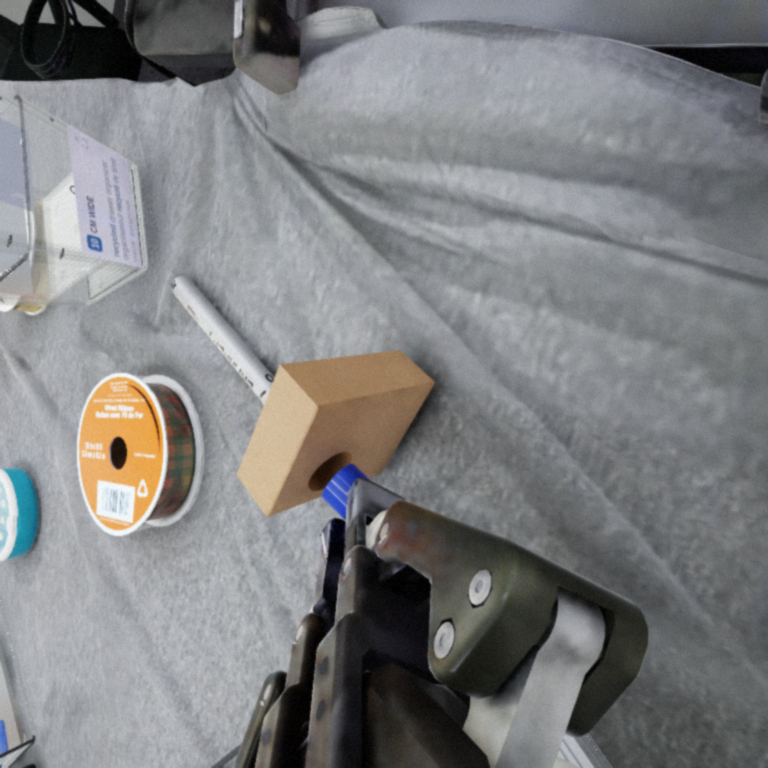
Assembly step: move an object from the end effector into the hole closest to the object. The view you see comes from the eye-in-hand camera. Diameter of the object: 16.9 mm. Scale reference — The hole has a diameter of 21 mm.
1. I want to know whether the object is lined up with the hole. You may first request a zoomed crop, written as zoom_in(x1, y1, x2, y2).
zoom_in(270, 400, 370, 500)
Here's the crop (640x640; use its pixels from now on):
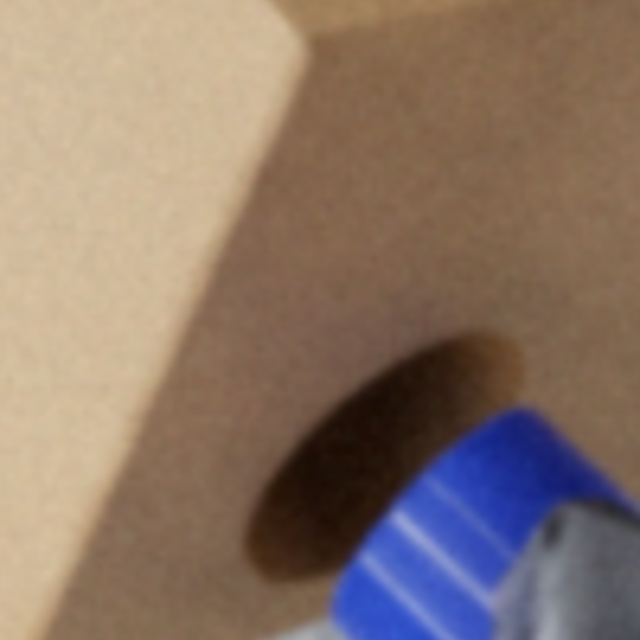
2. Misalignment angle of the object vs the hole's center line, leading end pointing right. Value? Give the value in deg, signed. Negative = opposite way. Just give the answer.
-6
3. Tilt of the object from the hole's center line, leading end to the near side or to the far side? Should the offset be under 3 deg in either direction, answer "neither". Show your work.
If it were straight, the object would be seen about 67° from end-on
It's seen about 76° from end-on
Its rear end leans 76 - 67 = 9° to the far side, so its leading end points to the near side
=> near side
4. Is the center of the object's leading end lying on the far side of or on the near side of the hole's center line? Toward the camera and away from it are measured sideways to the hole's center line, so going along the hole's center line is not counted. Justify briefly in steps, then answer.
Leading end at (433, 514), hole at (388, 458)
Gap along the axis ≈ 7.8 mm
Pushed straight in, it lands at (354, 420)
Its miss has a component of 50.8 px to the near side
Scale that way ≈ 6.89 px/mm
Offset = 50.8 / 6.89 = 7.4 mm
=> near side
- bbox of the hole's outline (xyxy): [244, 331, 525, 582]
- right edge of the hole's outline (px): (520, 345)
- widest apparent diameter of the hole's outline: 350 px
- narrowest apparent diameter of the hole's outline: 140 px
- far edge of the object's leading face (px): (455, 543)
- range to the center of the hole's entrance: 20.3 cm
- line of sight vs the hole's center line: 66 deg
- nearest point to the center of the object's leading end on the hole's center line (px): (465, 550)
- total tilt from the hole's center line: 10 deg
